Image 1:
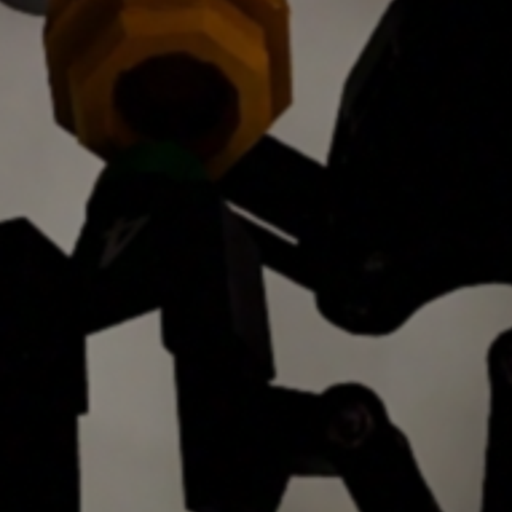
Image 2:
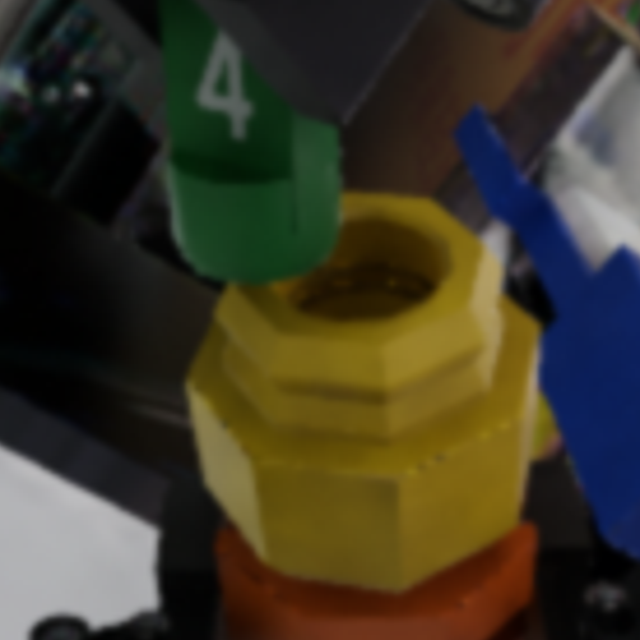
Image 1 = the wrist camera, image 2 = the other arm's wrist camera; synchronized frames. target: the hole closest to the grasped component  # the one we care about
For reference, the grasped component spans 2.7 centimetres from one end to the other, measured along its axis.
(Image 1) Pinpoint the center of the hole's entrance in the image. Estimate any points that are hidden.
(171, 112)
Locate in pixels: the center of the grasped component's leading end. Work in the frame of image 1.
(157, 186)
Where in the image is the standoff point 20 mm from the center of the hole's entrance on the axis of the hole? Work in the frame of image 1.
(175, 194)
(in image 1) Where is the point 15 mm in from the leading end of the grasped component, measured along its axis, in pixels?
(141, 241)
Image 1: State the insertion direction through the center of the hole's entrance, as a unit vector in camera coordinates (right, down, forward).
[-0.04, -0.44, 0.90]
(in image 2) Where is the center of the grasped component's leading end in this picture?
(259, 252)
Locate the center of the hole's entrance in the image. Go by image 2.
(358, 262)
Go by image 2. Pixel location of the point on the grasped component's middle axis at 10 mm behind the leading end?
(253, 159)
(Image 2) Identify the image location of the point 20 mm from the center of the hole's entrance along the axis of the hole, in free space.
(346, 92)
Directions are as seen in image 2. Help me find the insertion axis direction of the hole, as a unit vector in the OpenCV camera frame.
[0.08, 0.80, 0.60]
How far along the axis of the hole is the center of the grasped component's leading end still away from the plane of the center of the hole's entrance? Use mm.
3.8 mm
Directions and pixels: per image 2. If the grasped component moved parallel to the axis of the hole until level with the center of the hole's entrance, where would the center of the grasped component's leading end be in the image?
(263, 282)
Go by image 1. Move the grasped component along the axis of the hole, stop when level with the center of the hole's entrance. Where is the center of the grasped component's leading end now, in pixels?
(157, 171)
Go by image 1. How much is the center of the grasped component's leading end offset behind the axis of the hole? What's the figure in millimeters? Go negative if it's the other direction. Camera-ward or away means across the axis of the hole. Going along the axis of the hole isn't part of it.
9.7
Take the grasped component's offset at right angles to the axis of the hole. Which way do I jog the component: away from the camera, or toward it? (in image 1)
toward
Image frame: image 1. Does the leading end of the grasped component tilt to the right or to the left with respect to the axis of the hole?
right
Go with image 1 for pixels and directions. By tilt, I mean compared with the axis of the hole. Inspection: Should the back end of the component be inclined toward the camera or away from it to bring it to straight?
The back end should be inclined 7° away from the camera.
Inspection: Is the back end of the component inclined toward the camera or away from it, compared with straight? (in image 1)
The back end is inclined 7° toward the camera.
